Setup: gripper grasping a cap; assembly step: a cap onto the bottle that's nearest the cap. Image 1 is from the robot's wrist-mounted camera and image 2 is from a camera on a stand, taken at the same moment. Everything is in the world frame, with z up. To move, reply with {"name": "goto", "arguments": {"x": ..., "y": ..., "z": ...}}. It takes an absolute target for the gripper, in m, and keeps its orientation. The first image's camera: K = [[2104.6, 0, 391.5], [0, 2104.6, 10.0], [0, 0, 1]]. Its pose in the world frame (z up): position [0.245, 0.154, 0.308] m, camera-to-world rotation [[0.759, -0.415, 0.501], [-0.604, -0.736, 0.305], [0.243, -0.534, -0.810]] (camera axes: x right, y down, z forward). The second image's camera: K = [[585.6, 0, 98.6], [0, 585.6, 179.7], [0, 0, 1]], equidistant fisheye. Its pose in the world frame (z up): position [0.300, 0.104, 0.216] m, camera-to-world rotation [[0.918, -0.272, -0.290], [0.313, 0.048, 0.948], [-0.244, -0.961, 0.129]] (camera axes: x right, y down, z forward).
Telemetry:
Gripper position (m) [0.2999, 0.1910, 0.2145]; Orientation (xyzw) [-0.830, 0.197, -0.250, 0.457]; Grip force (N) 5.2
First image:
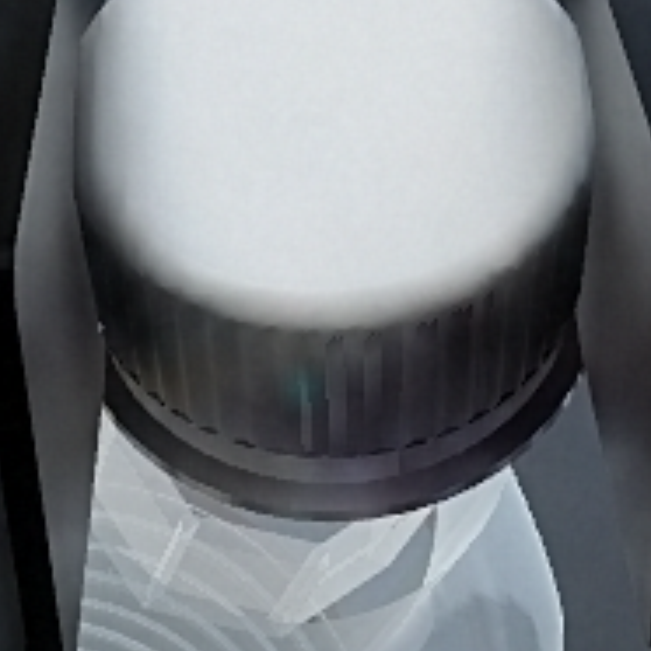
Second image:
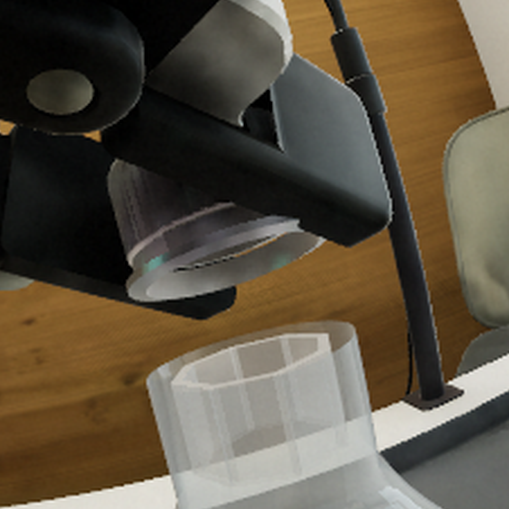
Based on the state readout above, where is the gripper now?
[0.2999, 0.1910, 0.2145]
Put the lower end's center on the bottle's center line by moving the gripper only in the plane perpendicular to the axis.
{"name": "goto", "arguments": {"x": 0.2994, "y": 0.1909, "z": 0.2145}}
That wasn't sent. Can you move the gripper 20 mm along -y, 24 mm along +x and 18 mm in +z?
{"name": "goto", "arguments": {"x": 0.3239, "y": 0.1710, "z": 0.2325}}
